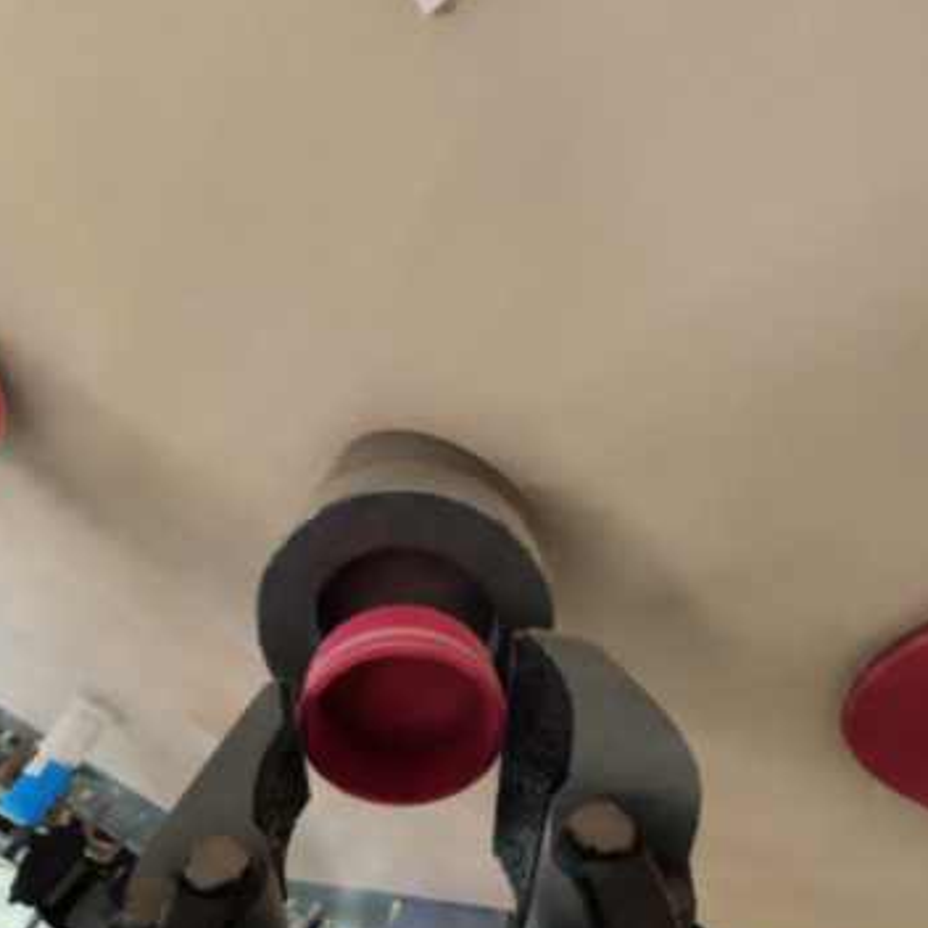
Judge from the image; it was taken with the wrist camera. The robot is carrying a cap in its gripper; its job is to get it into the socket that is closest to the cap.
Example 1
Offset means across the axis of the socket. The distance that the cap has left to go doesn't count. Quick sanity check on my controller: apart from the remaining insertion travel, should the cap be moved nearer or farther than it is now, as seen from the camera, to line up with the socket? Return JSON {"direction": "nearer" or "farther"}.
{"direction": "nearer"}
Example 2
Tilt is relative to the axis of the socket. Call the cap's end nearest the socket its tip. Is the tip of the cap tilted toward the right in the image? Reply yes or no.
no
